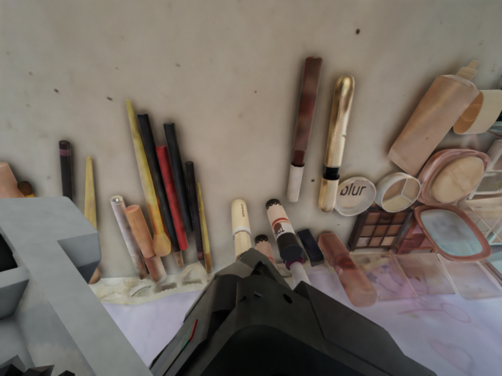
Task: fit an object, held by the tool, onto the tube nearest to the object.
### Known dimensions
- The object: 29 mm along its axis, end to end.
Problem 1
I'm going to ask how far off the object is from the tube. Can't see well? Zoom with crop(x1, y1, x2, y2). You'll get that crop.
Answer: crop(200, 200, 300, 300)
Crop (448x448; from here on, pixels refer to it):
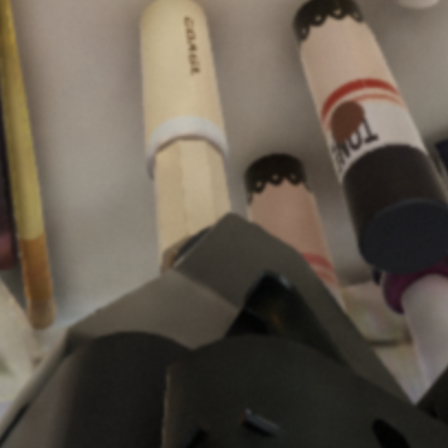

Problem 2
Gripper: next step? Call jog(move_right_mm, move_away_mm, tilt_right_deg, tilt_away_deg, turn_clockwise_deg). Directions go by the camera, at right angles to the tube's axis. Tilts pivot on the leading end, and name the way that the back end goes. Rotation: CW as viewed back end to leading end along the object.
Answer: jog(-3.9, 4.9, -12, 1, 0)
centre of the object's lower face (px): (221, 260)
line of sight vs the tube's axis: 48°
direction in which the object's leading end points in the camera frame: [-0.32, -0.42, 0.85]
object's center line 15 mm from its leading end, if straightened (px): (231, 334)
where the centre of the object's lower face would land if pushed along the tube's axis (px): (218, 239)
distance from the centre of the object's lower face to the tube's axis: 6.3 mm
